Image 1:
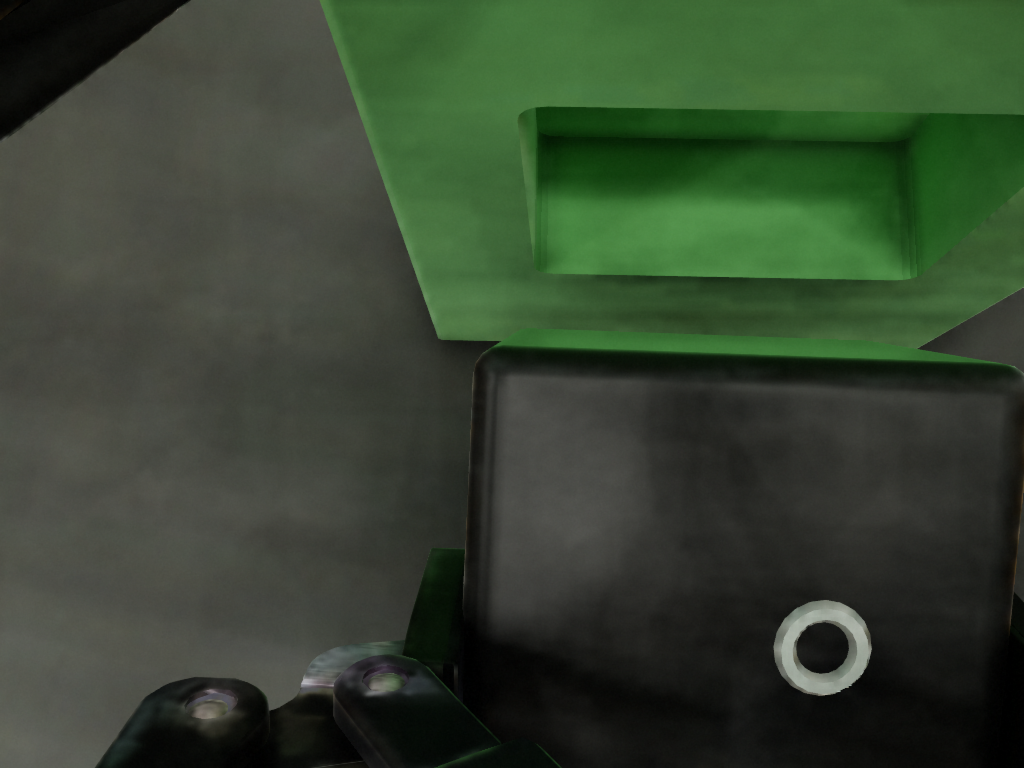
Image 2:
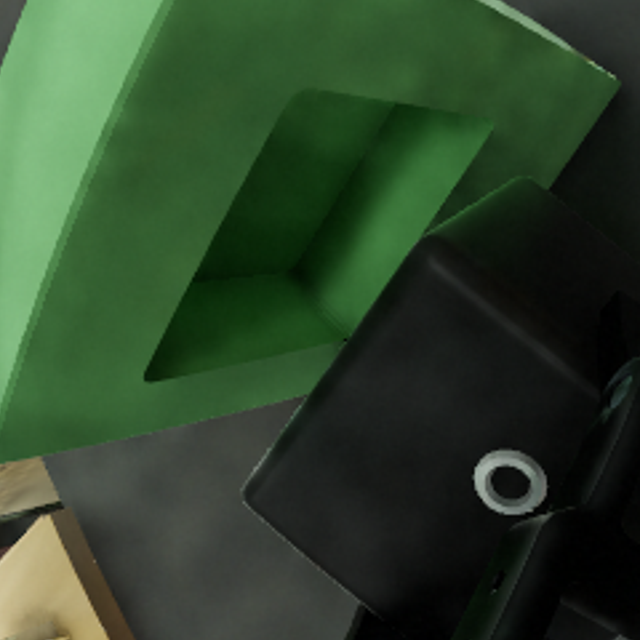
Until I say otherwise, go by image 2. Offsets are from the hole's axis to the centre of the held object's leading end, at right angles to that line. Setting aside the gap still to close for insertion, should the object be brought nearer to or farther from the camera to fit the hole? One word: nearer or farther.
nearer
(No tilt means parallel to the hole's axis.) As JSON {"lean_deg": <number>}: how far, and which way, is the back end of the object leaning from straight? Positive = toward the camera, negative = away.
{"lean_deg": -15}
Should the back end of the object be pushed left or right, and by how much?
Left, 7°
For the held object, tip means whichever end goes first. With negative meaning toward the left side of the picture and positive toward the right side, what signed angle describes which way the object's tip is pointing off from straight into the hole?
-7°
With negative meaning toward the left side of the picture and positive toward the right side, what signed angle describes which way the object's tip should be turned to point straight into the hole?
+7°
